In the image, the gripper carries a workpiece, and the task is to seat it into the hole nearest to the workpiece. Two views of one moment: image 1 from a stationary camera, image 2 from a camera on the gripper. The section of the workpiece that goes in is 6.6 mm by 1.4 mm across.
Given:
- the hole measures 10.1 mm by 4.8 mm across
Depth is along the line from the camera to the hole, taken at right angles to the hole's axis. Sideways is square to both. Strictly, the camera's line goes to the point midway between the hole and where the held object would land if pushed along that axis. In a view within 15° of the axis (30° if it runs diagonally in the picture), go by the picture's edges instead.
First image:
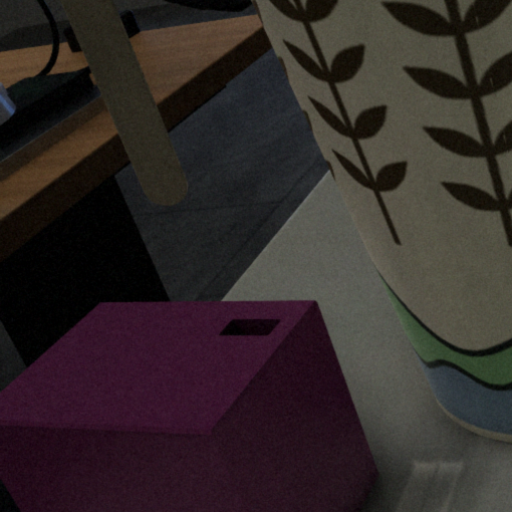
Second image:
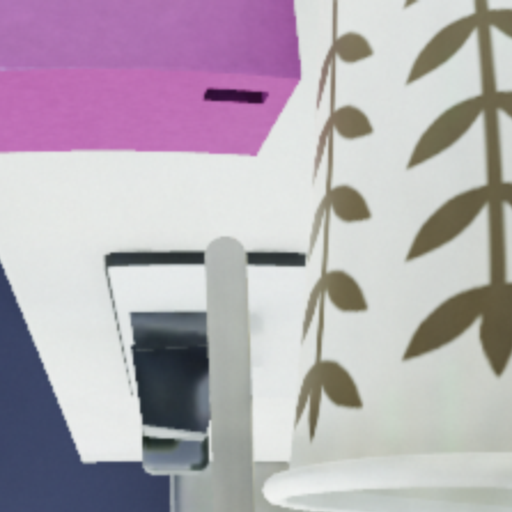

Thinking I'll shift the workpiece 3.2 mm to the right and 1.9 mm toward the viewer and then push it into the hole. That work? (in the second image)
Not yet. Twist the workpiece 26 degrees clockwise, as seen from its tail end. Then make that move, and guide it straight in.
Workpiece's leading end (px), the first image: (173, 203)
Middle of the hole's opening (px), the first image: (249, 327)
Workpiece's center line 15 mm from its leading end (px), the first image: (135, 115)
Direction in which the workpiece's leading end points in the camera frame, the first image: [0.20, 0.85, 0.49]
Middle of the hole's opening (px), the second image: (235, 96)
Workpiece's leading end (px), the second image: (224, 237)
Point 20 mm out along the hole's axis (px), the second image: (242, 202)
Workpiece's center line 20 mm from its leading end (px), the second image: (229, 353)
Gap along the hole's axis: 25.5 mm
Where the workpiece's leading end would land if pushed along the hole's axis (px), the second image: (216, 101)
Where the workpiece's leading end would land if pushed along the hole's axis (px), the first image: (228, 335)
